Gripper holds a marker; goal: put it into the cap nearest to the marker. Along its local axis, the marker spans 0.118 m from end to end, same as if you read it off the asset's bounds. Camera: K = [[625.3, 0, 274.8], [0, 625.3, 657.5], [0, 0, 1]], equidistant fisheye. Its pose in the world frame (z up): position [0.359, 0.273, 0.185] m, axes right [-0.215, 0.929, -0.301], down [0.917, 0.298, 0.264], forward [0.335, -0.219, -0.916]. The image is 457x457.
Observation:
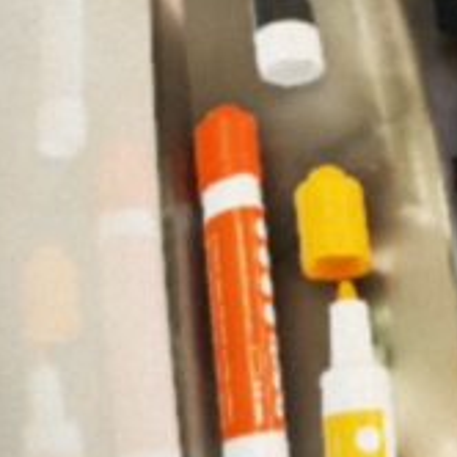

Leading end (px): [345, 282]
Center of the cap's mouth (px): [337, 268]
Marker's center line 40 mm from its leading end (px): [362, 431]
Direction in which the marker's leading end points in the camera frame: [-0.09, -0.97, -0.21]
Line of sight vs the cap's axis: 66°
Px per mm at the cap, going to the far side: 1.5
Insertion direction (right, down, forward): [-0.08, -0.98, -0.19]

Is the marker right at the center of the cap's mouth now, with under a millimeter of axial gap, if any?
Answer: No
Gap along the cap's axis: 5.8 mm
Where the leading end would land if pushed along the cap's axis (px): [343, 262]

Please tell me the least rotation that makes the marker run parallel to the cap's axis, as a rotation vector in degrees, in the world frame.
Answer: [0, -1, 0]

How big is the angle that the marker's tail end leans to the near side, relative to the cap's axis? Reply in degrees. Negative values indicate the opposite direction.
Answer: -1

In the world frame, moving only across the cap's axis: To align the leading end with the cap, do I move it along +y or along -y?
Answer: -y

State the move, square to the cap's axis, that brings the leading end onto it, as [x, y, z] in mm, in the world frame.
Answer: [0.9, -2.0, -2.8]

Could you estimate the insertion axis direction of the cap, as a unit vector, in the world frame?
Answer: [-0.94, -0.33, -0.06]
